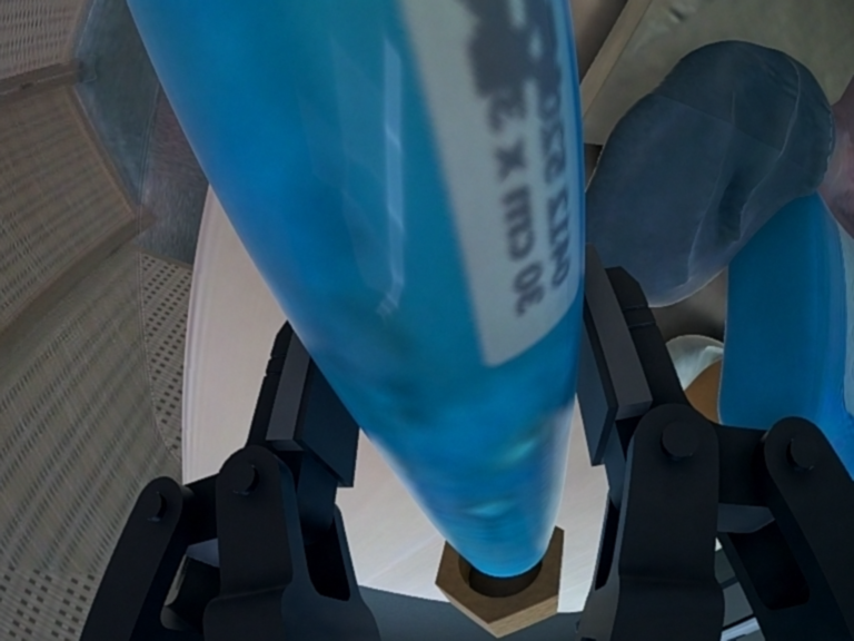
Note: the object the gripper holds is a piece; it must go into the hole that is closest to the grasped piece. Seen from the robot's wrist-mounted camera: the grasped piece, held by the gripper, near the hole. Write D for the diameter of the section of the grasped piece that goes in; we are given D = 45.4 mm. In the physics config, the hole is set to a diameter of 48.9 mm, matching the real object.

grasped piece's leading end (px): [505, 534]
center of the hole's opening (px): [500, 558]
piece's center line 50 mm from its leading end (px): [497, 503]
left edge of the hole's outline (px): [459, 569]
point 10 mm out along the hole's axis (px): [498, 552]
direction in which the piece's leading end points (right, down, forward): [0.22, 0.67, 0.71]
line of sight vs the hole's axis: 21°
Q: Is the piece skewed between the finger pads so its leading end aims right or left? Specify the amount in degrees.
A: 0°
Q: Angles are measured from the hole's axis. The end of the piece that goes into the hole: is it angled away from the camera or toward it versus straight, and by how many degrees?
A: Away from the camera, 10°
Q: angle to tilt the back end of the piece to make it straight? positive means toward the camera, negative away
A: -10°
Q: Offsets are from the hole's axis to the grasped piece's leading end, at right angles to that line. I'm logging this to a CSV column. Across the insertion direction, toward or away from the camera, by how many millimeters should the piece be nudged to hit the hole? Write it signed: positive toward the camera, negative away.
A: -6
